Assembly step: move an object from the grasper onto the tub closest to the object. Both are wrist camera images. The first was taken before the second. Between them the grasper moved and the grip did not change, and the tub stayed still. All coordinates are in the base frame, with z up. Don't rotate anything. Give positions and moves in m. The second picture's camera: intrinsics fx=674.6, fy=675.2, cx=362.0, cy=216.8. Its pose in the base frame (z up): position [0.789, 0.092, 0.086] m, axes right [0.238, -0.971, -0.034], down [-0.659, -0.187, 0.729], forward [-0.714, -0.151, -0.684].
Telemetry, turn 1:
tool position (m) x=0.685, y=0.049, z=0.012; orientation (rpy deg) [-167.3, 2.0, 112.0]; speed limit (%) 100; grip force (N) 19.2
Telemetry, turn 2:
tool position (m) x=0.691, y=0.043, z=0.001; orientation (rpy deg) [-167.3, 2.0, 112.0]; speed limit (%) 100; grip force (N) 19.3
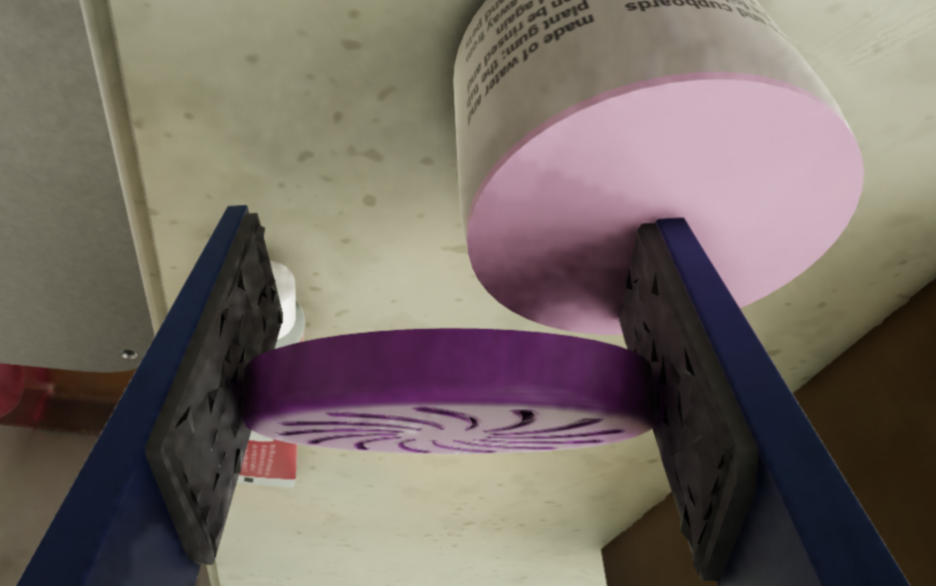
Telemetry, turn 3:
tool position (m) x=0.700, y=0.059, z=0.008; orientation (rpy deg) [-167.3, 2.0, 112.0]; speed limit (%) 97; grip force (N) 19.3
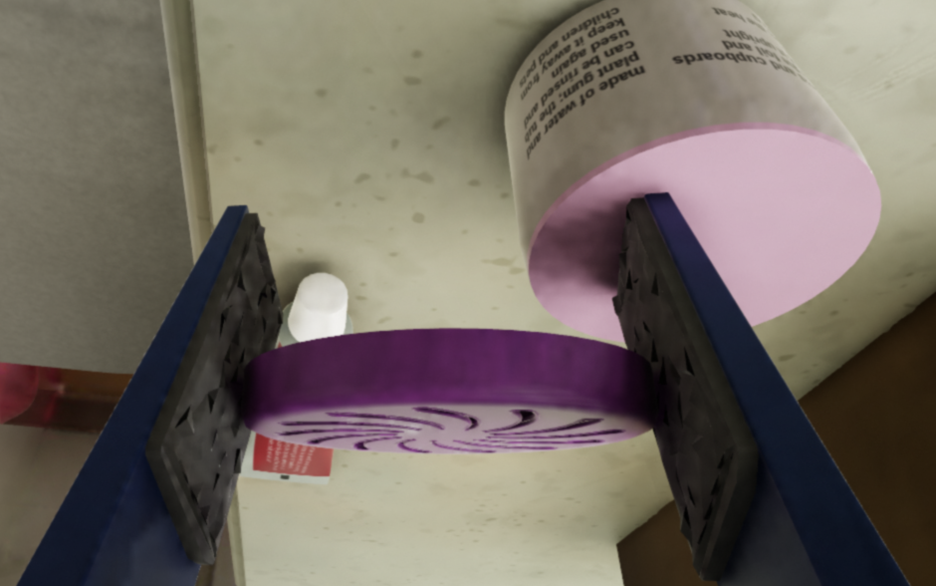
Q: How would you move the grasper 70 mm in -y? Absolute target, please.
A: x=0.700, y=-0.011, z=0.008
